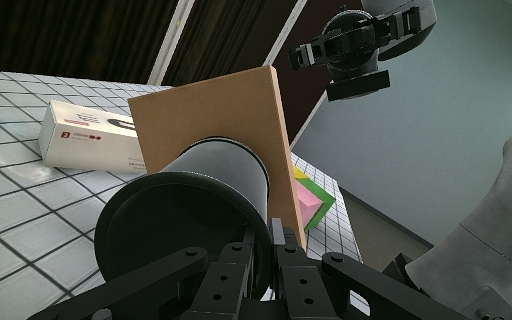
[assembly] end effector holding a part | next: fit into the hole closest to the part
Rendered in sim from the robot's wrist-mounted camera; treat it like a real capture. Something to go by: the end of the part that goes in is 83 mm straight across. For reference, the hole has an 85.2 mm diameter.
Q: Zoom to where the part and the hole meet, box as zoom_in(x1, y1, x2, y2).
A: zoom_in(100, 70, 340, 310)
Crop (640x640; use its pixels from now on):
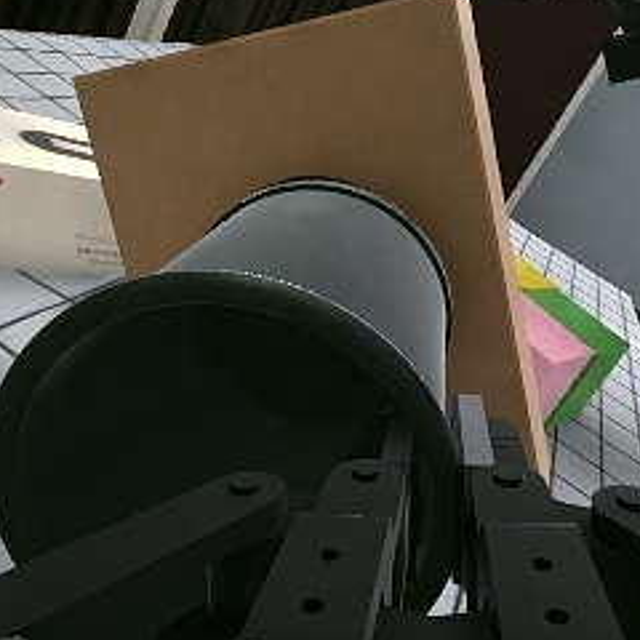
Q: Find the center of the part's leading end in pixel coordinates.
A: (320,309)
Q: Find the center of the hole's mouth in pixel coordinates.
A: (318,303)
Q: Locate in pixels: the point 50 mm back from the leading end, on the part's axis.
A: (283,386)
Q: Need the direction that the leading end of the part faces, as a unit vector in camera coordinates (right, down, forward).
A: [0.05, -0.28, 0.96]
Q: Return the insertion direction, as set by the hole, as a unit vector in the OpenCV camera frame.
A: [0.21, -0.21, 0.95]
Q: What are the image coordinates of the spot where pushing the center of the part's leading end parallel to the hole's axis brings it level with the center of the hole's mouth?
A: (333,298)
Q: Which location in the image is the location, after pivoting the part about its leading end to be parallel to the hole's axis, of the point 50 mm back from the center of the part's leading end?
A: (251,371)
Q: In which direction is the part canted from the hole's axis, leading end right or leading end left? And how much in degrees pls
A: left, 9°
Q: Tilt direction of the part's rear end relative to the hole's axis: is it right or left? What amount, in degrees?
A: right, 9°
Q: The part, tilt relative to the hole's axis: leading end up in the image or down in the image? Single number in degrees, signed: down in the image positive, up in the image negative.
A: -4
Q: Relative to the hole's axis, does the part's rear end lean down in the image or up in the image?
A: down
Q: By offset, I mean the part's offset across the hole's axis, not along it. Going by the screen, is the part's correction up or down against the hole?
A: The correction is down on the screen.
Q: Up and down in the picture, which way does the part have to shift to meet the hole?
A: Down
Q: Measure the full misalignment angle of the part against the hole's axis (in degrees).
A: 10°
